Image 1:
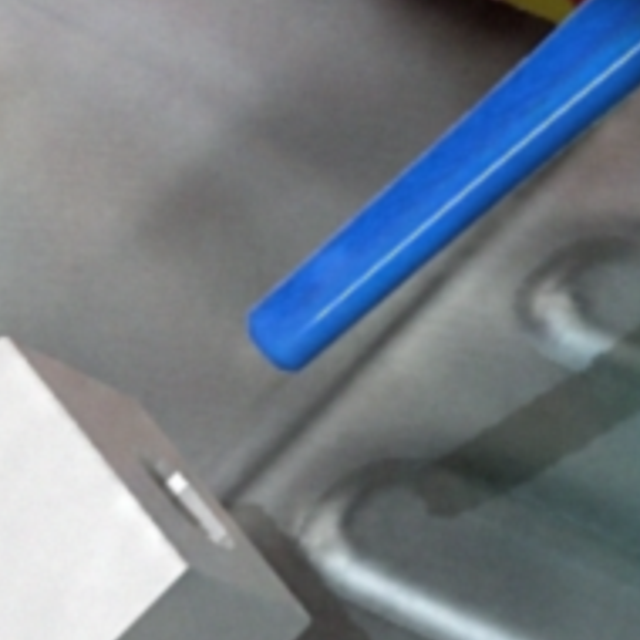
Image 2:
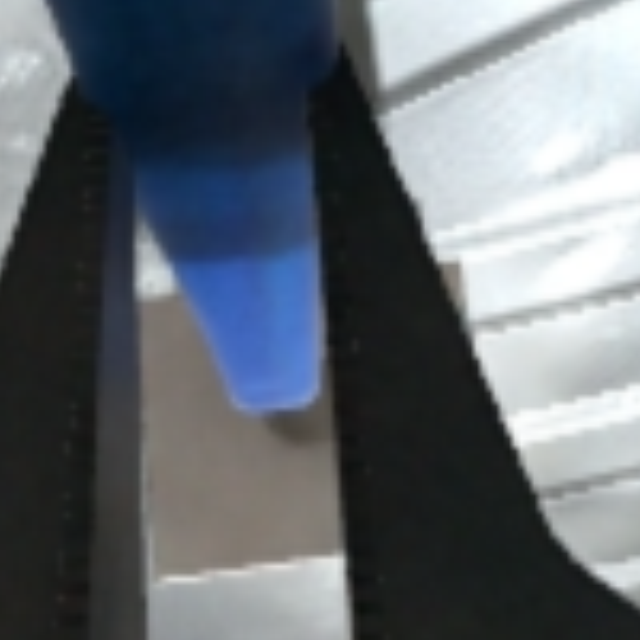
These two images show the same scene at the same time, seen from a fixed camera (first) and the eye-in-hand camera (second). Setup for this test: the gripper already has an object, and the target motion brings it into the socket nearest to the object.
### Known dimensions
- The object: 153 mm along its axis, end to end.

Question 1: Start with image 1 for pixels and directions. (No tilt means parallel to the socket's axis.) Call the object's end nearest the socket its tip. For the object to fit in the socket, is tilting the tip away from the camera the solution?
Yes
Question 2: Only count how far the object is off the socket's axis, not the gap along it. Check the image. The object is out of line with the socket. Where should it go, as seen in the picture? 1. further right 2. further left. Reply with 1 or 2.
1
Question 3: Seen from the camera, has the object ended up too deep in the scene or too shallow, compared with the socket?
Too deep
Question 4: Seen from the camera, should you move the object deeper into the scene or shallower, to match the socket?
Shallower
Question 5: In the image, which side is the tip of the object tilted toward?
Left
